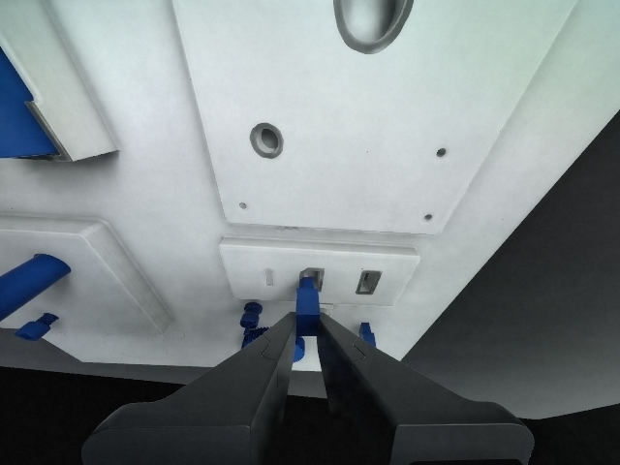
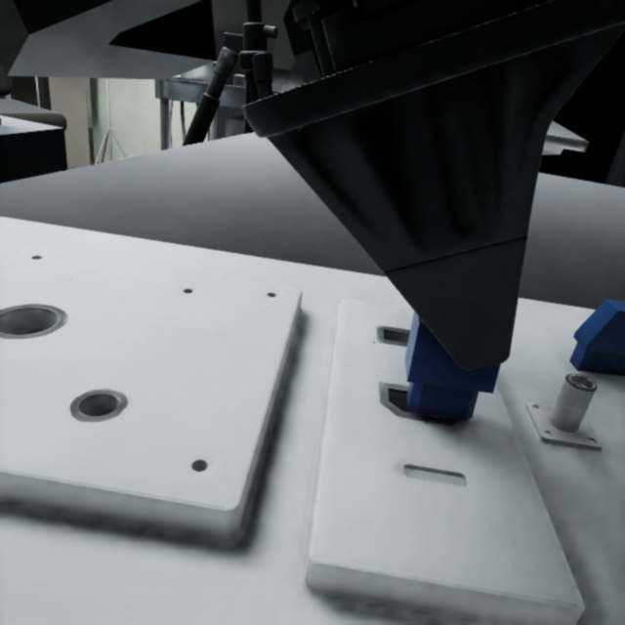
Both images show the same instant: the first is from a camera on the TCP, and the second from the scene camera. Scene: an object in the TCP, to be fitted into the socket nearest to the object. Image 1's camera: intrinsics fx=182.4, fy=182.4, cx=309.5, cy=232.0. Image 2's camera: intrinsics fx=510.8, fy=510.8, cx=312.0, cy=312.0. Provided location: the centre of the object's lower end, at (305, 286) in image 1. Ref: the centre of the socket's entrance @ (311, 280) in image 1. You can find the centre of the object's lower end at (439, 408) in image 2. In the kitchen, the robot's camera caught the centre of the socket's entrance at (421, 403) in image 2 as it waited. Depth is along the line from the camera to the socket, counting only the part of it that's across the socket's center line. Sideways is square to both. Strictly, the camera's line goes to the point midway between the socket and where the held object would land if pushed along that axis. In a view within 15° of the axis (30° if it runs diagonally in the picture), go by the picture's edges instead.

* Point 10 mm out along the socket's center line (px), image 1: (311, 293)
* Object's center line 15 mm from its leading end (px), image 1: (306, 306)
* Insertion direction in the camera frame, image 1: [0.01, -0.58, 0.81]
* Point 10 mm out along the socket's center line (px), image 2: (430, 373)
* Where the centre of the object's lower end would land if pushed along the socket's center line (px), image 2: (437, 413)
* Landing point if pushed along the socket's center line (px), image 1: (306, 284)
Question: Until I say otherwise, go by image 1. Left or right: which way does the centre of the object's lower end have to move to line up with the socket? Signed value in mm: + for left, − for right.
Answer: -3
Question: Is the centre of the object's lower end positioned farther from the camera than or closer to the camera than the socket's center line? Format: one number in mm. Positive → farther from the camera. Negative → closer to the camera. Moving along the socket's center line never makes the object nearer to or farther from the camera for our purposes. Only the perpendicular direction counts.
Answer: +4
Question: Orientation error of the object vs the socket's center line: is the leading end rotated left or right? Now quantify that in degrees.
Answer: 3° left
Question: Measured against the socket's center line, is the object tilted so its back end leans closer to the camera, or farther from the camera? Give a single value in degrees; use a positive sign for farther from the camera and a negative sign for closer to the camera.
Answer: -2
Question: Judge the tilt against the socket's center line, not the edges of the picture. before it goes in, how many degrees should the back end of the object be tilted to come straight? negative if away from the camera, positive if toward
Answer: -2°
